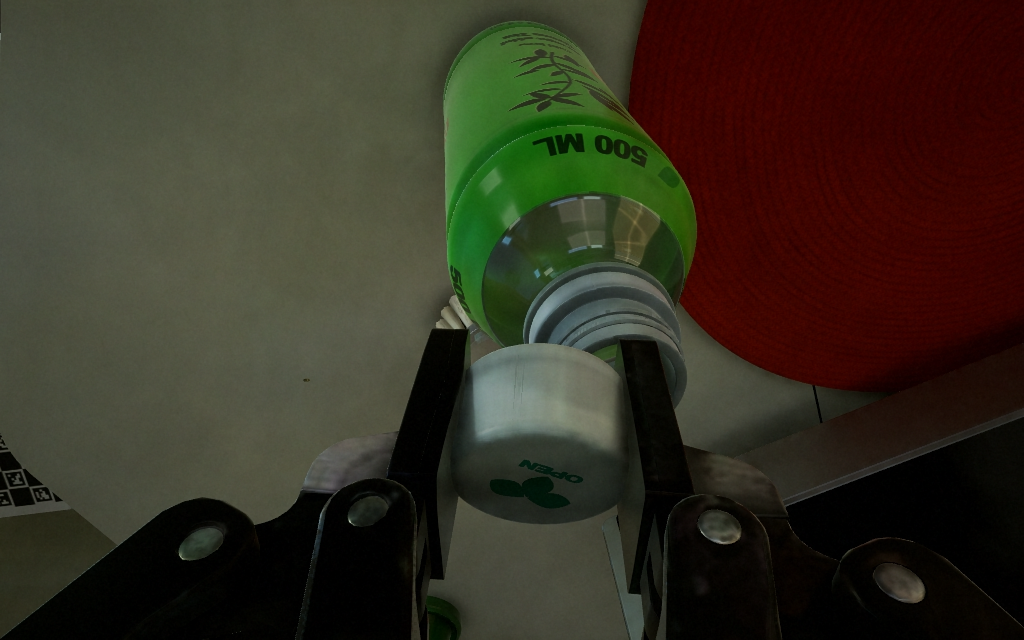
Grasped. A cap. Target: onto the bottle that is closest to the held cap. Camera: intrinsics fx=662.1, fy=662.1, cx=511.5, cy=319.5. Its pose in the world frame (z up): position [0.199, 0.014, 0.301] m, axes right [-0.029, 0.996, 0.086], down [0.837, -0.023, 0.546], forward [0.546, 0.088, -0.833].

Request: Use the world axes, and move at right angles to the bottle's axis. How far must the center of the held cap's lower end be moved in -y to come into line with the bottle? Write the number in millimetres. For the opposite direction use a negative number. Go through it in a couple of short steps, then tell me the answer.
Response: Move right ≈ 14.2 mm, along [-0.29, 0.96, 0.00]
Move away from the camera ≈ 8.3 mm, along [0.96, 0.29, 0.00]
y: 14.2 × 0.96 + 8.3 × 0.29 = 16.0 mm
=> -16.0

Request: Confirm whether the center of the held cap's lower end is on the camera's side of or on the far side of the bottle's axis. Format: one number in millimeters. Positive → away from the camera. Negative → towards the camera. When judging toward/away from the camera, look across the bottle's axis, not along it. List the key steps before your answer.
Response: Leading end at (541, 396), bottle at (621, 389)
Gap along the axis ≈ 5.8 mm
Pushed straight on, it lands at (537, 375)
Its miss has a component of 34.7 px towards the camera
Scale that way ≈ 4.17 px/mm
Offset = 34.7 / 4.17 = 8.3 mm
=> -8.3

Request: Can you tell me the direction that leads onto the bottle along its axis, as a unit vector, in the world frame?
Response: [0.00, 0.00, -1.00]

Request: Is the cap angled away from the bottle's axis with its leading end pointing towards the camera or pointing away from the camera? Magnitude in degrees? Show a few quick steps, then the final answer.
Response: Leading end at (541, 396)
10 mm back along its center line: (540, 445)
If it were straight, that would be at (549, 435)
The difference has a component of 8.3 px away from the camera
At about 4.49 px/mm, that's 8.3 / 4.49 = 1.8 mm
Its tail end leans asin(1.8 / 10) = 10° that way, so its leading end points towards the camera
=> Towards, 10°

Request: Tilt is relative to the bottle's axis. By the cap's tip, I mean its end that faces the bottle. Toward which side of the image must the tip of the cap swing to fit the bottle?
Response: Left

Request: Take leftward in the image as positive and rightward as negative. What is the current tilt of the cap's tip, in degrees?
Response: -11°

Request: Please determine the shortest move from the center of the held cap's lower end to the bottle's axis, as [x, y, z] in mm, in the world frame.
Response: [3.9, 16.0, 0.0]

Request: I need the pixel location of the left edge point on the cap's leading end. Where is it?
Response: (460, 404)

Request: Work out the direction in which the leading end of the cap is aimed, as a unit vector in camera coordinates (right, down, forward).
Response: [0.05, -0.72, 0.69]
